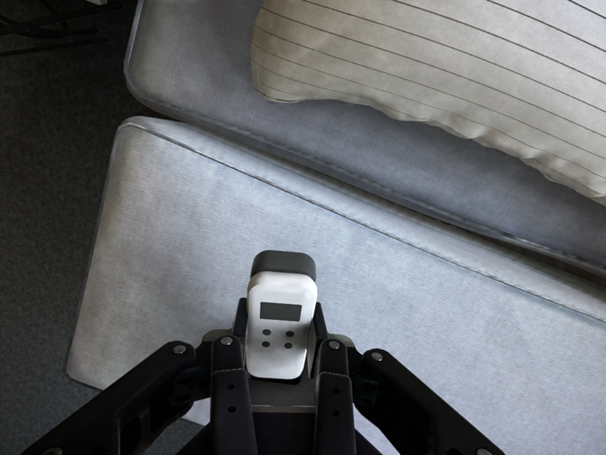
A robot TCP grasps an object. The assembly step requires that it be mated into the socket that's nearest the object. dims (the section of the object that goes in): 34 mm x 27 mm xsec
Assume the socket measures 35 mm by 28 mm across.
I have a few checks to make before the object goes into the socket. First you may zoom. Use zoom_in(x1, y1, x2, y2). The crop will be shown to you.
zoom_in(140, 200, 370, 430)
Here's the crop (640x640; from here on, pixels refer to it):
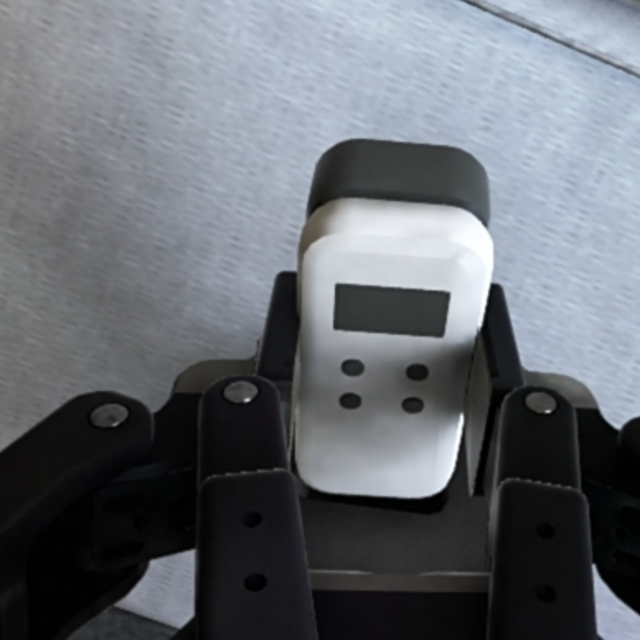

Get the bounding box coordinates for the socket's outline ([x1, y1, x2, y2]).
[289, 397, 455, 517]

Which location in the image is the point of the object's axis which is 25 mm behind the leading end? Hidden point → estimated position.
[383, 376]

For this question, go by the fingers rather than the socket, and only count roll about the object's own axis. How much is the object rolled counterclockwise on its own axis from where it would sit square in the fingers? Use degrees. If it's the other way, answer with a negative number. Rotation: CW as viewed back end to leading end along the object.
-2.6

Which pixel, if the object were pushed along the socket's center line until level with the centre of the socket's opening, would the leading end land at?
[374, 464]

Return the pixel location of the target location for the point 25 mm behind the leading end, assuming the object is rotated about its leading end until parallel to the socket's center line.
[383, 366]

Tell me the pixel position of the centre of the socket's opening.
[377, 453]

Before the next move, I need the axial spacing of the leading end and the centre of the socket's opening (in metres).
0.0063

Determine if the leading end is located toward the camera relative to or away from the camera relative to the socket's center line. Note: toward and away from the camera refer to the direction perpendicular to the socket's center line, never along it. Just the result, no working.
Toward

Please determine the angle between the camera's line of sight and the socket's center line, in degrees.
38.4

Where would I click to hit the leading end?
[376, 446]

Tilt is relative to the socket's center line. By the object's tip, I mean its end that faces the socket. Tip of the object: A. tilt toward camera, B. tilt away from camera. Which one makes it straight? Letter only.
A

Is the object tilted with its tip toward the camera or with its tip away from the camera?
It's tilted 6.1° with its tip away from the camera.

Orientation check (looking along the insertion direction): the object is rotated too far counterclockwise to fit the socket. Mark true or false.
True
